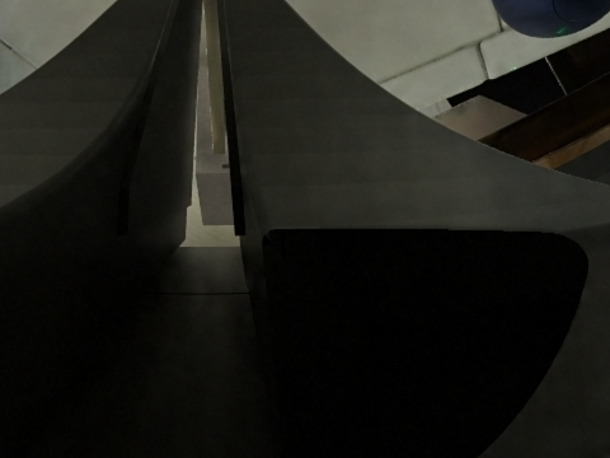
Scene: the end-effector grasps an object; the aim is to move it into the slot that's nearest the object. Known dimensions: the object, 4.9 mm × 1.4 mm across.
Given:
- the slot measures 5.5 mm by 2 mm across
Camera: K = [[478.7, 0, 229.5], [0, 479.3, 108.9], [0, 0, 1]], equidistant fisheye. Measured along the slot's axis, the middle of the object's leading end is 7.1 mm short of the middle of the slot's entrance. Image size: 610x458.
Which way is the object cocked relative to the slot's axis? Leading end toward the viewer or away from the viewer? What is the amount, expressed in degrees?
1 deg away
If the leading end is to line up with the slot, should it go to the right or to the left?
right
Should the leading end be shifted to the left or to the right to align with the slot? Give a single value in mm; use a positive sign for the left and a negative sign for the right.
-3.6
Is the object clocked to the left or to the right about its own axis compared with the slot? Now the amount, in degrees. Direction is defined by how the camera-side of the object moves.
Unclear from this view: probably between 18 deg left and 13 deg right. A closer look or another angle would help.
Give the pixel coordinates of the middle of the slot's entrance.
[228, 166]
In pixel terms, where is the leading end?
[219, 152]
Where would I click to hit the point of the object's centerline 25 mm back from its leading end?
[217, 115]
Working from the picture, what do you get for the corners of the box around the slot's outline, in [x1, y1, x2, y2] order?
[221, 164, 235, 168]
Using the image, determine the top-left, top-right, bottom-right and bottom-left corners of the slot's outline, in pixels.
[221, 164], [235, 164], [235, 168], [222, 168]
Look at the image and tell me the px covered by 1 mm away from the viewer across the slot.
2.0
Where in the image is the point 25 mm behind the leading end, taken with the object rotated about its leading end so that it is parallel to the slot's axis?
[216, 114]
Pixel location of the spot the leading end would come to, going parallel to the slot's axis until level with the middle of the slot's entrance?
[219, 162]
